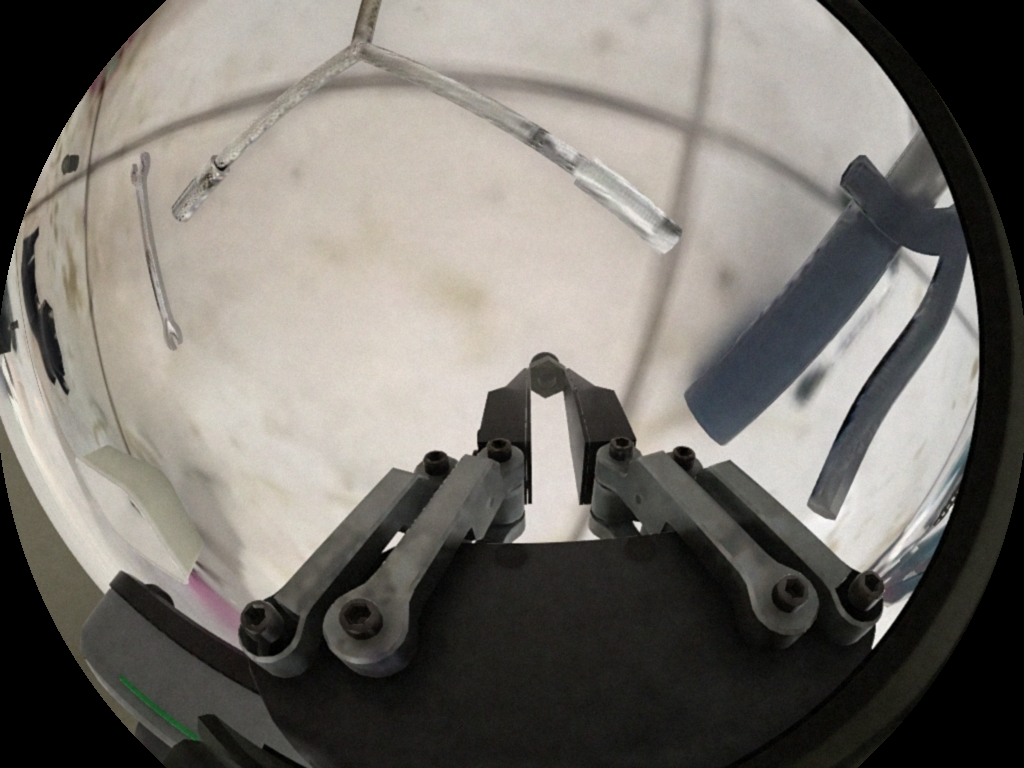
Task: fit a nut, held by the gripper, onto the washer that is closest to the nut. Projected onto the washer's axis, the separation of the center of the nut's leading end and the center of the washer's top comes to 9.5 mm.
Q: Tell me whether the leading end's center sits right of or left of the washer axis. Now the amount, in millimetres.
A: Right, 0.3 mm
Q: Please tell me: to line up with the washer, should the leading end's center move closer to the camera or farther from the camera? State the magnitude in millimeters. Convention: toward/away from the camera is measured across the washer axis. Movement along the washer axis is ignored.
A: Farther, 1.5 mm
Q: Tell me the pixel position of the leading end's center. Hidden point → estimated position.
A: (546, 373)
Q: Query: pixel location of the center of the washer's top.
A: (545, 368)
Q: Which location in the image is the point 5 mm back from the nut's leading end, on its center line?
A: (546, 379)
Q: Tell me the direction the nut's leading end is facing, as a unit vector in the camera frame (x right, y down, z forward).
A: [0.04, -0.43, 0.90]
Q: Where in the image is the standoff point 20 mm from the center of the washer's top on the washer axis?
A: (547, 388)
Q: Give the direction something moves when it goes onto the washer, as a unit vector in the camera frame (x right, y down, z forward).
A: [0.05, -0.40, 0.91]
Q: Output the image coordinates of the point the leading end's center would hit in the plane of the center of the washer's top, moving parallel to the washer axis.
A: (545, 365)
